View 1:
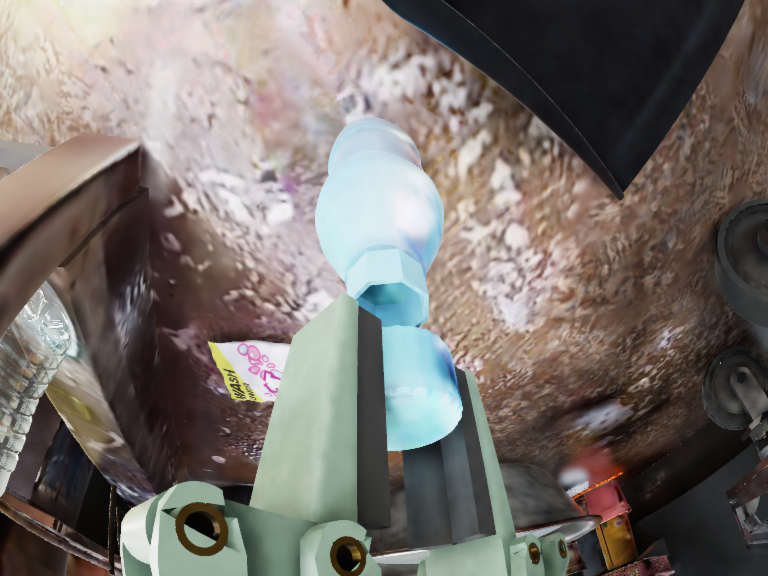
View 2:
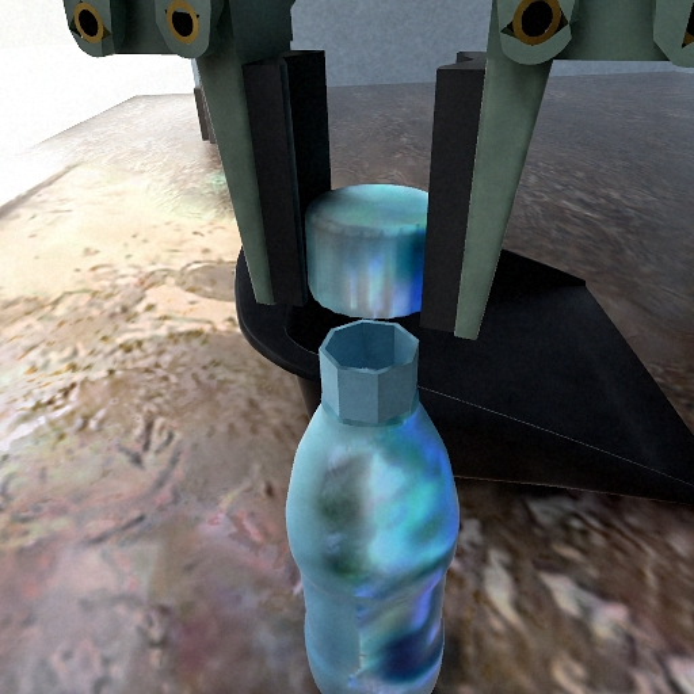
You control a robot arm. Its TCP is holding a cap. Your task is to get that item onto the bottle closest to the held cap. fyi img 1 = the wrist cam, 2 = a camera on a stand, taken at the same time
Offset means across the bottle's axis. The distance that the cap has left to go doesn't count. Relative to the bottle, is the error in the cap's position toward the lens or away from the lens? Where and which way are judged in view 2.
Toward the lens
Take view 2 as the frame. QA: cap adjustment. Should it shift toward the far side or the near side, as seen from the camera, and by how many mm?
Far side, 2 mm
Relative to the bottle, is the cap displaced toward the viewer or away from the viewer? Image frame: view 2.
Toward the viewer
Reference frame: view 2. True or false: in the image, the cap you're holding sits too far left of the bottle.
False
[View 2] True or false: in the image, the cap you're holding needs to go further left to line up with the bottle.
True
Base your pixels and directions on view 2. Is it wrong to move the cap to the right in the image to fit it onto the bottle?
Yes
